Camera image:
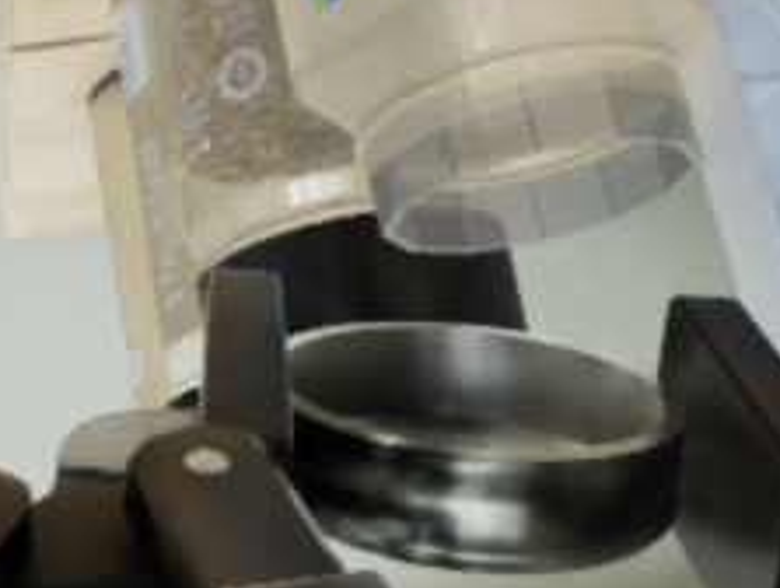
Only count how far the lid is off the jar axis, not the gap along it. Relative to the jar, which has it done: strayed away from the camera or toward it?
toward

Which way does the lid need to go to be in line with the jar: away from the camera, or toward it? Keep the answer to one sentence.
It needs to go away from the camera.

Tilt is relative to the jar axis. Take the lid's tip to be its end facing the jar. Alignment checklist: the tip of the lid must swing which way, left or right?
left

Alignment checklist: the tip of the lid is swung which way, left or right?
right

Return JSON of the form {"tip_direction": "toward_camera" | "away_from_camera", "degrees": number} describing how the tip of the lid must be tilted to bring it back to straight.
{"tip_direction": "away_from_camera", "degrees": 28}

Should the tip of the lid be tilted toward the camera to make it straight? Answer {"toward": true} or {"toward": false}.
{"toward": false}

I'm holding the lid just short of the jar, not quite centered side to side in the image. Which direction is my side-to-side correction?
Rightward.

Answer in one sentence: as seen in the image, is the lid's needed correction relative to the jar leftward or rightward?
Its needed correction is rightward.

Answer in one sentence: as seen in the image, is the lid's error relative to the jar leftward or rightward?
Its error is leftward.
